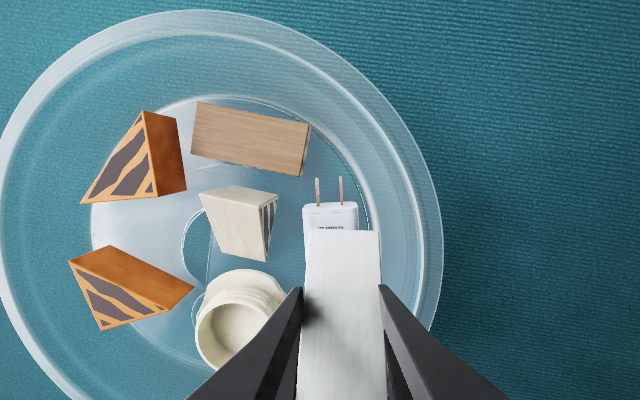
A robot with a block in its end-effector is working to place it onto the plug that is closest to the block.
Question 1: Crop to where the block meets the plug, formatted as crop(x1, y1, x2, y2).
crop(230, 180, 450, 400)
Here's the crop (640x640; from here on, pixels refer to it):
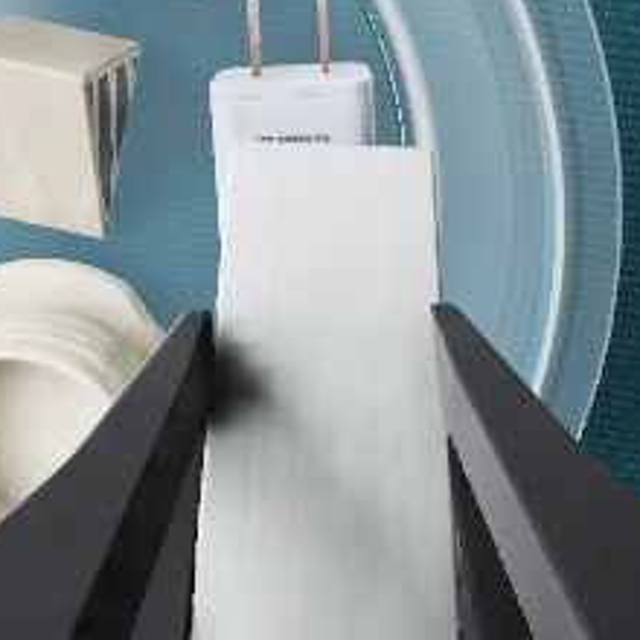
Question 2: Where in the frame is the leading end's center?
[324, 281]
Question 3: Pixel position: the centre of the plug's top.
[296, 202]
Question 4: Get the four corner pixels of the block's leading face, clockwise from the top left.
[231, 138], [432, 147], [412, 415], [225, 404]
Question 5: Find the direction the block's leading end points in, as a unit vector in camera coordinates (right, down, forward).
[0.05, -0.22, 0.97]
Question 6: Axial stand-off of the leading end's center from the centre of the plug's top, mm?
28.8 mm
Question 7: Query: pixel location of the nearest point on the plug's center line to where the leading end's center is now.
[292, 267]
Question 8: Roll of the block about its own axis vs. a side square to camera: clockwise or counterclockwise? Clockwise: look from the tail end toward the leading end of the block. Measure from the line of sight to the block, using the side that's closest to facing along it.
clockwise
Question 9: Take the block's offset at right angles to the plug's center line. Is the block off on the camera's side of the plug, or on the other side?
the other side
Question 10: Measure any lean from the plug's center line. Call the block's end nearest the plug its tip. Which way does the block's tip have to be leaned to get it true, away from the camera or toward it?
Away
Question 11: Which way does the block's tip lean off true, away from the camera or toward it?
Toward
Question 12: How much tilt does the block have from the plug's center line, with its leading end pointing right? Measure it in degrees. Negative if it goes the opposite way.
0
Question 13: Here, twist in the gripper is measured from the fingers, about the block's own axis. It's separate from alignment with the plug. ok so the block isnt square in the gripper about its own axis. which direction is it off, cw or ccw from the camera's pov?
cw
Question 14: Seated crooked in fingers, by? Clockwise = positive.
+5°
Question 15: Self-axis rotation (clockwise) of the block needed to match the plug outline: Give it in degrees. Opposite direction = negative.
-5
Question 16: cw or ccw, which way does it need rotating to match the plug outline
ccw
